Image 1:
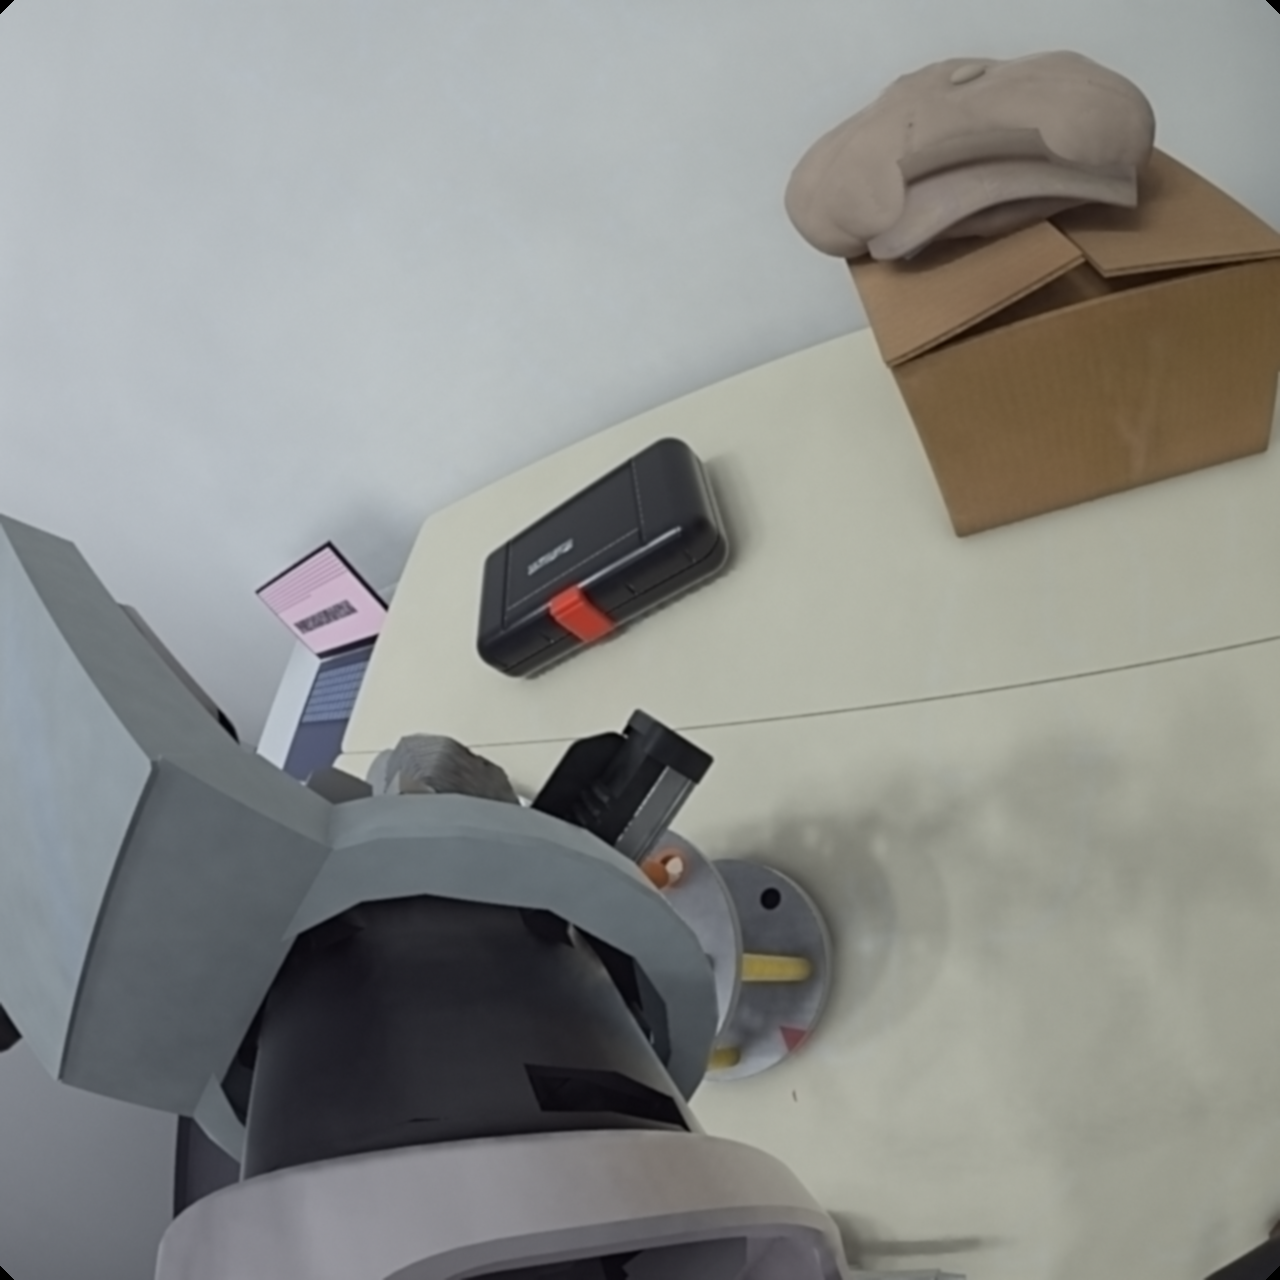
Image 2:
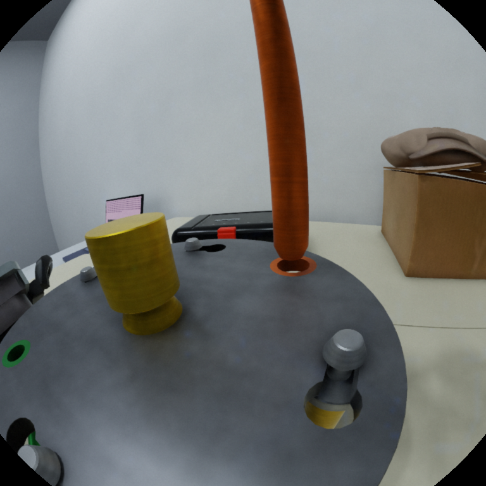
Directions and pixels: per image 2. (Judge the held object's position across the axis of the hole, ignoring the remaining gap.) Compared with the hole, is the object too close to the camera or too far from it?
Too close

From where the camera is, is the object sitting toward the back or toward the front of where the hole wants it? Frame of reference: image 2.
front

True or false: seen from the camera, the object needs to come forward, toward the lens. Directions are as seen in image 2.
False

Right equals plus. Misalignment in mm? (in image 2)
-1 mm
